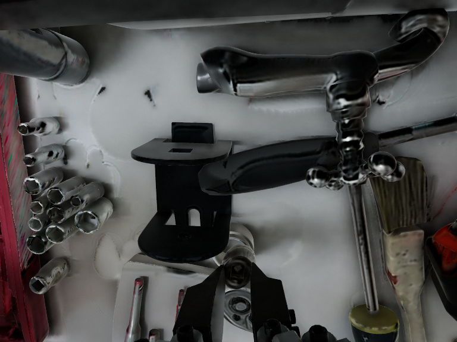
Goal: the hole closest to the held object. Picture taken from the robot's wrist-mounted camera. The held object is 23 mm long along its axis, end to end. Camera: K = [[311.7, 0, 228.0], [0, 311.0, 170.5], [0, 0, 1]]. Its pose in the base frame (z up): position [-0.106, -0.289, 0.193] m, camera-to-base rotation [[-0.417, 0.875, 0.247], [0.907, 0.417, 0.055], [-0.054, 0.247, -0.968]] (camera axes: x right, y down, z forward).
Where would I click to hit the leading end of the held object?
[239, 260]

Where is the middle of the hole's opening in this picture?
[231, 254]

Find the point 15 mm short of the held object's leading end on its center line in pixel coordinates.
[238, 270]

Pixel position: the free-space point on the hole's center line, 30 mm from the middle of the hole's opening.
[229, 283]

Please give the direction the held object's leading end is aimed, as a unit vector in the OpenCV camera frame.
[0.06, -0.05, 1.00]

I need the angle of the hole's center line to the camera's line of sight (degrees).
29

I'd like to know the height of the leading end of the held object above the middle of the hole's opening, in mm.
11

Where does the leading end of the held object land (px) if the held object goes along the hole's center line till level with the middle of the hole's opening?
[239, 251]

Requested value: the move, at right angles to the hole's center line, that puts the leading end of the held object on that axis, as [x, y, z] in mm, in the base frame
[3.7, -3.4, 0.0]

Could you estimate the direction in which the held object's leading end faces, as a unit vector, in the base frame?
[0.17, 0.09, -0.98]

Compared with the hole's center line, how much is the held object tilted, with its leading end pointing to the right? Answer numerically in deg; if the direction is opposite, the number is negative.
1

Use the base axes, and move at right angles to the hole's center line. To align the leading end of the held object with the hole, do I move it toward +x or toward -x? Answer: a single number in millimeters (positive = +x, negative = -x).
4

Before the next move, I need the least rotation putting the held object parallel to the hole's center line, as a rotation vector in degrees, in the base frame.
[-5, 10, 0]

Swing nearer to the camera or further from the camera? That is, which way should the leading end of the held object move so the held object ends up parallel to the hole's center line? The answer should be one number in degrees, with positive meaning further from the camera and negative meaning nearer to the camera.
-11
